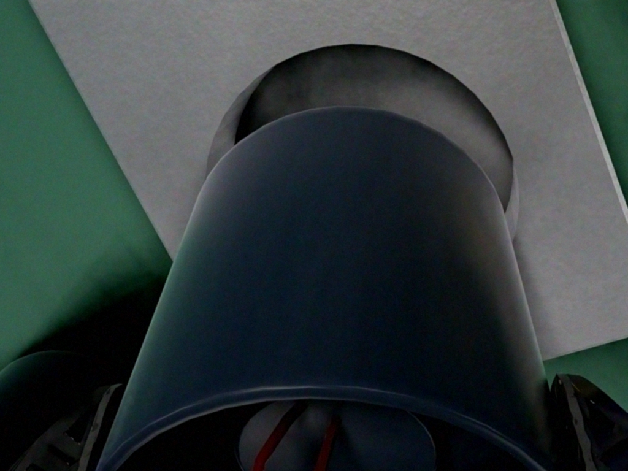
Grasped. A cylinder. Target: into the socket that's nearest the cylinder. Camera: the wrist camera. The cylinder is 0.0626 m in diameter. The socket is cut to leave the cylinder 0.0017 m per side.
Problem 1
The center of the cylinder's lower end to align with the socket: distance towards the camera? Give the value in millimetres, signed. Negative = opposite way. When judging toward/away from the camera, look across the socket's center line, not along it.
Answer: 5.3

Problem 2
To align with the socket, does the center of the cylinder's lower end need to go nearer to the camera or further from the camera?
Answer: nearer

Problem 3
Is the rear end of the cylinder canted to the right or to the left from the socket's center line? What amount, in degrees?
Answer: right, 10°

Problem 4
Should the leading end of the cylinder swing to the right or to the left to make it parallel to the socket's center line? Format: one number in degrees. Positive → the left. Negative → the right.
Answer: -10

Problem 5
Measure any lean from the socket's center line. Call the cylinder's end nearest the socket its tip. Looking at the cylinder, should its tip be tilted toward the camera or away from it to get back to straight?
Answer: away

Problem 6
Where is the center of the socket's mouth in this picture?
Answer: (355, 205)

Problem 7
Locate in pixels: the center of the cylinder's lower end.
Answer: (347, 242)

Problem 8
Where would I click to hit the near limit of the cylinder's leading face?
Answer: (405, 112)

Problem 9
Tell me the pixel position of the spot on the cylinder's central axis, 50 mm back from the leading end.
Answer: (336, 439)

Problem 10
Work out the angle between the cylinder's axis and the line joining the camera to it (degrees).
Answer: 36°

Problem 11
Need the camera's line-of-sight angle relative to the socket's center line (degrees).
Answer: 22°

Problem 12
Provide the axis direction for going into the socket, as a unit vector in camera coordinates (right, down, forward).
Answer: [0.19, -0.38, 0.90]

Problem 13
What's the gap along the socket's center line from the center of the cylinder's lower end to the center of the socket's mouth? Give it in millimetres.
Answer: 7.3 mm

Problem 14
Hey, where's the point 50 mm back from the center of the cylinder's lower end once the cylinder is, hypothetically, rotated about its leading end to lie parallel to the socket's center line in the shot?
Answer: (294, 379)

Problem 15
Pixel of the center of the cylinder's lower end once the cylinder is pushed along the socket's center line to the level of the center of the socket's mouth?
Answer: (352, 228)

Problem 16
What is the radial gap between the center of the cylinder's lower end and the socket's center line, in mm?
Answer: 5.5 mm
